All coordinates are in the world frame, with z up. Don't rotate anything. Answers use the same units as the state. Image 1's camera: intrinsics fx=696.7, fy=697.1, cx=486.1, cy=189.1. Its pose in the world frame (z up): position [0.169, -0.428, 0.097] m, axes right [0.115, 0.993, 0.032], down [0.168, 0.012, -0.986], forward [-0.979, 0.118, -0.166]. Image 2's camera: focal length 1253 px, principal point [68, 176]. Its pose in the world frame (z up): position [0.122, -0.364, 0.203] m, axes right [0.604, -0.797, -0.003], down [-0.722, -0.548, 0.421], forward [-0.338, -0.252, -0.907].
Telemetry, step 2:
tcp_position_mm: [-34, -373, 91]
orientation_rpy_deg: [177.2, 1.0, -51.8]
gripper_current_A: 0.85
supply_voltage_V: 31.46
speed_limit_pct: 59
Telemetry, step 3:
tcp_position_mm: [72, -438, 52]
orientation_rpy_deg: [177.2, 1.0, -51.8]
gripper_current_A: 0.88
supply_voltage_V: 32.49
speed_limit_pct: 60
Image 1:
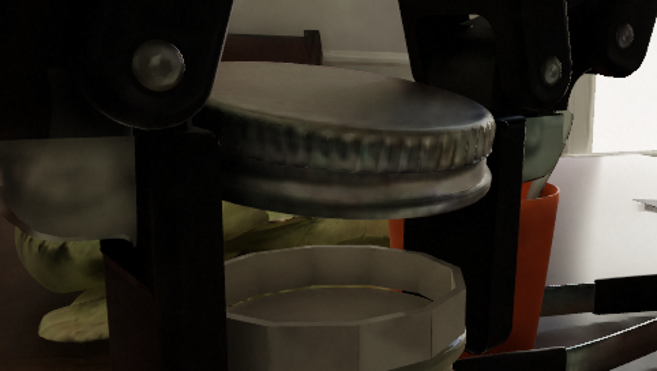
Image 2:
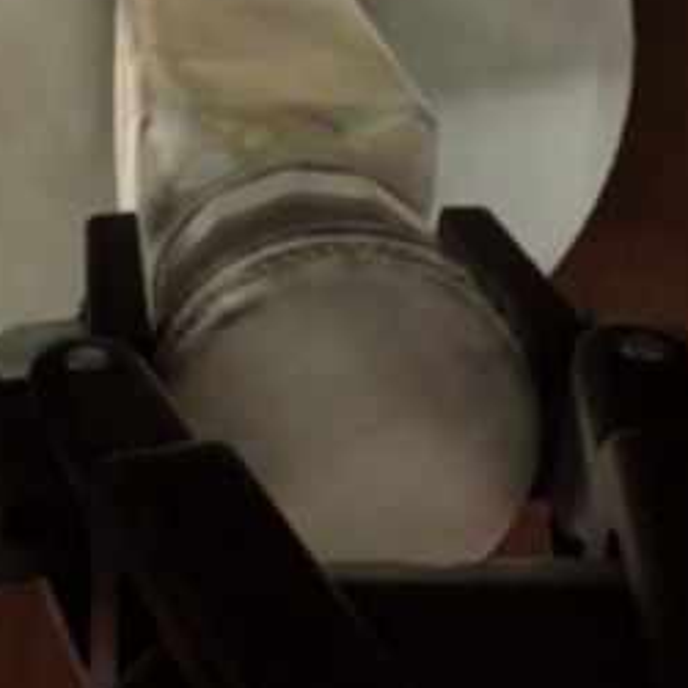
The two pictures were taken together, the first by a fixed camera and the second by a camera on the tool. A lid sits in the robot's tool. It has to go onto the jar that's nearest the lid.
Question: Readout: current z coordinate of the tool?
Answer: 52 mm
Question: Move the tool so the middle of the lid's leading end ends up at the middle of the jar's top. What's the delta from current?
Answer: [0, 0, -16]
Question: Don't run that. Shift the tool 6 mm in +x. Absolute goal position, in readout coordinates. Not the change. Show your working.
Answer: Now at [72, -438, 52]
Move by [6, 0, 0]
x: 72 + 6 = 78
y: -438 + 0 = -438
z: 52 + 0 = 52
Answer: [78, -438, 52]
